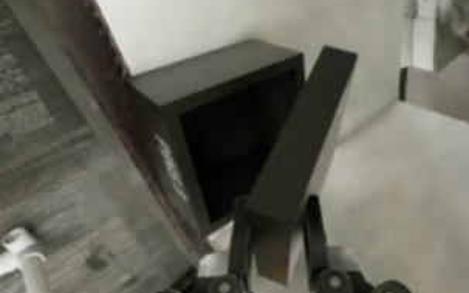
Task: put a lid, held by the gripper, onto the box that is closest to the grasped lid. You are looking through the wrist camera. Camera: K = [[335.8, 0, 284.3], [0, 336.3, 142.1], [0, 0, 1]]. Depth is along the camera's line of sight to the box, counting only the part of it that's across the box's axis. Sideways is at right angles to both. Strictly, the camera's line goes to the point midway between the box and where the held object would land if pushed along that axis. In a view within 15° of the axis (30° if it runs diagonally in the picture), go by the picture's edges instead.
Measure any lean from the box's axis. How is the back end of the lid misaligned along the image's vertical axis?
Tilted up

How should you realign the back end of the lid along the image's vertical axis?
Tilt it down

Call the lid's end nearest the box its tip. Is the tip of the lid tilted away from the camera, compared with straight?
No

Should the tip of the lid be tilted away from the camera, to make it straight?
Yes

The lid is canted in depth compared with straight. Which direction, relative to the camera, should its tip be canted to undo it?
Away from the camera

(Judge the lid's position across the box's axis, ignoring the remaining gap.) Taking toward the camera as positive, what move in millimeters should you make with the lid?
-5 mm

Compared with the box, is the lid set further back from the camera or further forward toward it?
Further forward
